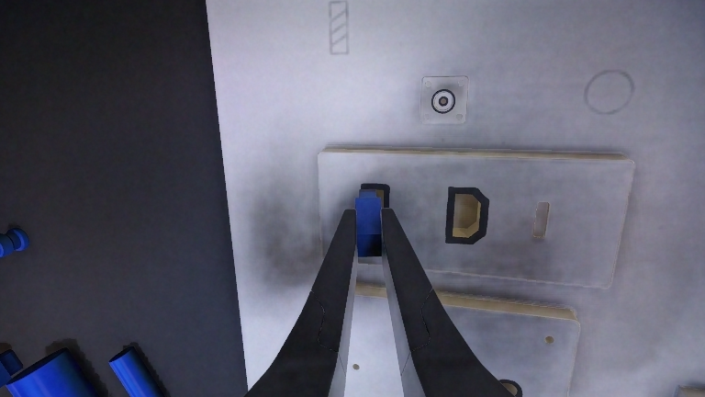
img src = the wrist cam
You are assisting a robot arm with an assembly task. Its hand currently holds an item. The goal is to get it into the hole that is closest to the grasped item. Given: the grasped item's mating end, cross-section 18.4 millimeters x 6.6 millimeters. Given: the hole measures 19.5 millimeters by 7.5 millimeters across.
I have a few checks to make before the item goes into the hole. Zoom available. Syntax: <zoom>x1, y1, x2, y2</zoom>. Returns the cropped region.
<zoom>290, 130, 420, 260</zoom>
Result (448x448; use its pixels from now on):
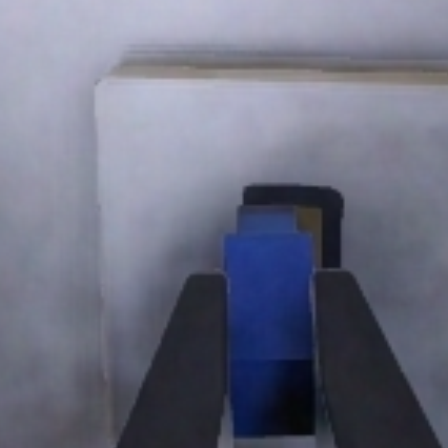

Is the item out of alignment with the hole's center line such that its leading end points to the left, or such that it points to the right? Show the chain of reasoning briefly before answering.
Leading end at (267, 272)
20 mm back along its center line: (272, 367)
If it were straight, that would be at (229, 329)
The difference has a component of 41.2 px to the right
At about 9.25 px/mm, that's 41.2 / 9.25 = 4.5 mm
Its tail end leans asin(4.5 / 20) = 13° that way, so its leading end points to the left
Answer: left

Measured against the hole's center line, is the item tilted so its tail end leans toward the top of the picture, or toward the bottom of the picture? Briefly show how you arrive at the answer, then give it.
Leading end at (267, 272)
20 mm back along its center line: (272, 367)
If it were straight, that would be at (229, 329)
The difference has a component of 38.0 px toward the bottom of the picture
At about 8.82 px/mm, that's 38.0 / 8.82 = 4.3 mm
Its tail end leans asin(4.3 / 20) = 12° that way, so its leading end points toward the top of the picture
Answer: down

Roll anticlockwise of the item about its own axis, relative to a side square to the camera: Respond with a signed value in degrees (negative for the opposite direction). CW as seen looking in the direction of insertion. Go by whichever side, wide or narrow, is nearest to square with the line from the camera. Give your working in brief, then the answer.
Across its leading end, its midline runs from (240, 273) to (295, 271)
Square to the camera, that would run from (240, 274) to (295, 271)
So it's rolled about 2° clockwise
Answer: -2

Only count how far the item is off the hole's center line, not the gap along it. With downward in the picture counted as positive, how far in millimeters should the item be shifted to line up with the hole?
+2.1 mm

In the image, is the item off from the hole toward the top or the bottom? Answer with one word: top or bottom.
top

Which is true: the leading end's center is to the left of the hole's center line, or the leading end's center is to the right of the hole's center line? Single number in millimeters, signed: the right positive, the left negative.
-2.4

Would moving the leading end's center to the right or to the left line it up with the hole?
right

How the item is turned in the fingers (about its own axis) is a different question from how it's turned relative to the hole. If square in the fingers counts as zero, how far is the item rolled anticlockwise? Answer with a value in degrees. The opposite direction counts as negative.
0
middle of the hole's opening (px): (291, 282)
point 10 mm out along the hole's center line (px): (275, 308)
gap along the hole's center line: 3.3 mm
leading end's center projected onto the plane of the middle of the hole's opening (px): (272, 264)
